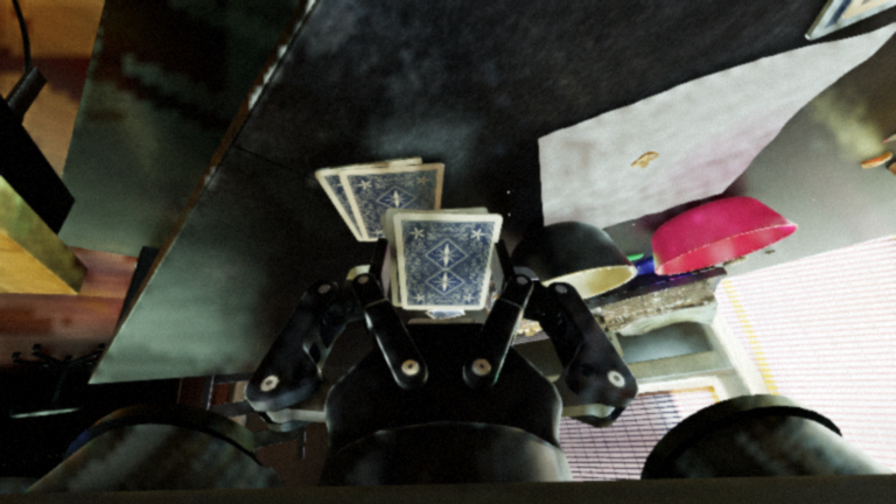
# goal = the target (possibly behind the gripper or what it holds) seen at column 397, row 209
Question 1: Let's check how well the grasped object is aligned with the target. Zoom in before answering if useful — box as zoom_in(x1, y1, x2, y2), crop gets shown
zoom_in(210, 40, 520, 350)
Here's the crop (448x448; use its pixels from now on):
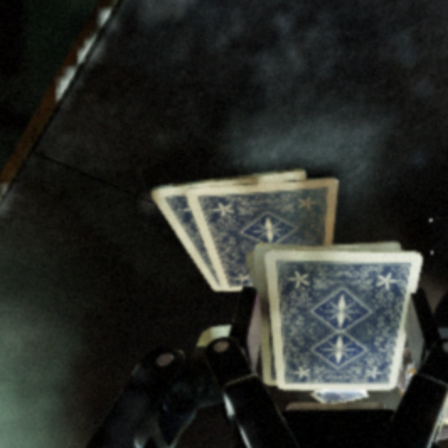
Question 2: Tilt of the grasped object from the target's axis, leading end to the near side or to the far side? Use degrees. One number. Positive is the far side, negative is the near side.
23.5
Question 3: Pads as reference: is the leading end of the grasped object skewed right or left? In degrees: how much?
Unclear from this view: somewhere between 20.0 degrees left and 17.0 degrees right. I'd look again from closer, or from another side.
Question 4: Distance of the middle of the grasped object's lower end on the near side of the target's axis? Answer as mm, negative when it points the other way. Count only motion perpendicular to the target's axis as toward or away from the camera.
-3.6
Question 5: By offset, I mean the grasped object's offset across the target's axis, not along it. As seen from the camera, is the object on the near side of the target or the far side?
far
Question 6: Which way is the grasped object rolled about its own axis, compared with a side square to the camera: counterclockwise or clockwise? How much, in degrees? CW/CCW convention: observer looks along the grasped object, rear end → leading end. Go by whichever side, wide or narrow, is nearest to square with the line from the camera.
clockwise, 0.1 degrees
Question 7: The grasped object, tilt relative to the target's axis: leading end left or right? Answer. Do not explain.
right
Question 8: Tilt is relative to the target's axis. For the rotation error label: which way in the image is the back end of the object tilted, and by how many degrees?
Left, 7.8°
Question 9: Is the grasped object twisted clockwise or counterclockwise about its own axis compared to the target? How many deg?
counterclockwise, 1.3 degrees
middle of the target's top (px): (271, 245)
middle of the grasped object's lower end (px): (330, 323)
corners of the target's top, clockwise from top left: (182, 188), (339, 178), (329, 281), (222, 292)
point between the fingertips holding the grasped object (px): (333, 294)
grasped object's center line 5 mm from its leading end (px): (330, 331)
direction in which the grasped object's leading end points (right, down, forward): [-0.02, -0.66, 0.75]
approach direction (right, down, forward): [-0.16, -0.89, 0.42]
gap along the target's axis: 46.2 mm
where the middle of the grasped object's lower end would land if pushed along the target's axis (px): (317, 243)
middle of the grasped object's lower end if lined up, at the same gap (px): (279, 327)
